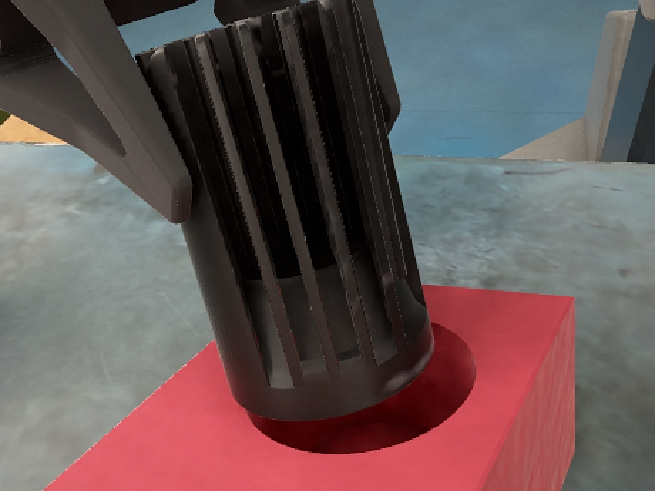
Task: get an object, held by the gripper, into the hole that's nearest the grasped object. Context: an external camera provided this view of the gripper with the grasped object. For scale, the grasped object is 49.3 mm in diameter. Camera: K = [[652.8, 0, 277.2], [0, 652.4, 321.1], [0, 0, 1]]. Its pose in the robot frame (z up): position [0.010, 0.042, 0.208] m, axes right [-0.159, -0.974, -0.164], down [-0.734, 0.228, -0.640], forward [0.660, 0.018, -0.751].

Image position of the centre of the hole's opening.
(356, 374)
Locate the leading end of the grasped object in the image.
(329, 358)
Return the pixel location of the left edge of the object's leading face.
(229, 381)
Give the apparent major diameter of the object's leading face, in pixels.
210 px
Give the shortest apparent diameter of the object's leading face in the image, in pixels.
105 px
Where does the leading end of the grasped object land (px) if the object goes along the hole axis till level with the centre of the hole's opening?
(330, 364)
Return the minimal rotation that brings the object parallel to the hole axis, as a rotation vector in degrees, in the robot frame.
[2, -3, -1]
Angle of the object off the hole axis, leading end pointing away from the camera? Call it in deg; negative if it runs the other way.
-3
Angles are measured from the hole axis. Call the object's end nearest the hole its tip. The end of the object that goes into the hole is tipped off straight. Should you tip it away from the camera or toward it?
away
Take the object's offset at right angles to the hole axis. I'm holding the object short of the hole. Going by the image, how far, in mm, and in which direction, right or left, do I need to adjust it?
5.3 mm, right
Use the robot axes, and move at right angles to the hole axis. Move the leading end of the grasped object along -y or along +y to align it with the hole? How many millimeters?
-y, 4.8 mm
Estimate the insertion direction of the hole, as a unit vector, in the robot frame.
[-0.34, -0.01, -0.94]
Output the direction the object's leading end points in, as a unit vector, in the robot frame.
[-0.39, -0.04, -0.92]
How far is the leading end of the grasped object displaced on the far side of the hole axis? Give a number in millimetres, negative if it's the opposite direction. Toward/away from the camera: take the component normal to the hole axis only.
+6.4
